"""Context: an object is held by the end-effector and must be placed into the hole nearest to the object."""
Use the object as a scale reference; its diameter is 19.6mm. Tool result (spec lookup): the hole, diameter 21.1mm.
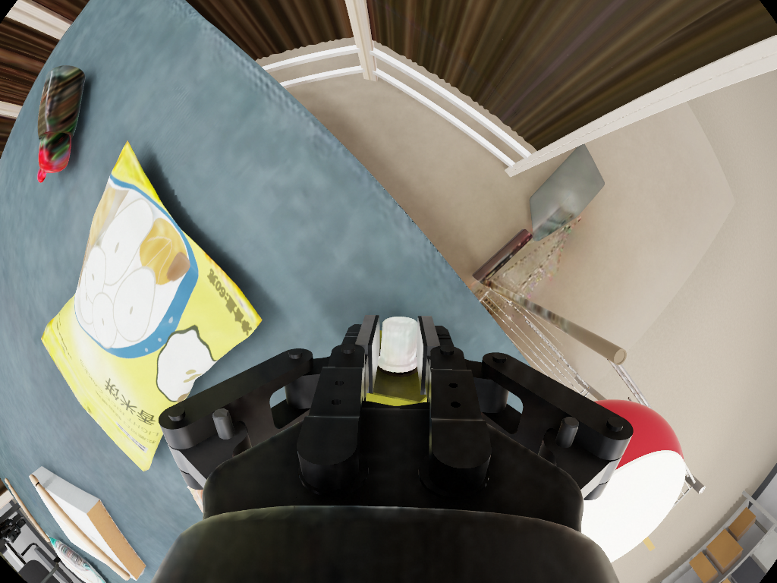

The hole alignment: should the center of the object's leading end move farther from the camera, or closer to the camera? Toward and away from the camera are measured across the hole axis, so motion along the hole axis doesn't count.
Farther
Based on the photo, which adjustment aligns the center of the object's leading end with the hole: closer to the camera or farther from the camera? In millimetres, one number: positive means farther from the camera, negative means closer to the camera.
+7.6
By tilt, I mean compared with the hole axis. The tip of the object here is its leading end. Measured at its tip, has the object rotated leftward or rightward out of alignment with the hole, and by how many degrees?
Rightward, 6°
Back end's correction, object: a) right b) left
a
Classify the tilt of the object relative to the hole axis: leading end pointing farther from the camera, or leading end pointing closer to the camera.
Closer
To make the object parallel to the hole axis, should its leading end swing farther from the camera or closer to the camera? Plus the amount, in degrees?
Farther, 14°
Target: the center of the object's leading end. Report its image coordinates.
(397, 364)
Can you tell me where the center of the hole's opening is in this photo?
(396, 361)
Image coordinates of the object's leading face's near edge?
(395, 373)
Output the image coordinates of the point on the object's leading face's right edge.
(418, 365)
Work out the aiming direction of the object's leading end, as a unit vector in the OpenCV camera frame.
[-0.02, 0.98, 0.19]
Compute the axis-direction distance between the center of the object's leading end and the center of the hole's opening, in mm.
3.9 mm
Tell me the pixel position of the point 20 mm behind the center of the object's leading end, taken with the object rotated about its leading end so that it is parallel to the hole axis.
(402, 330)
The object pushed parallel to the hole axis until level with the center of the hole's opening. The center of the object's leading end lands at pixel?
(396, 370)
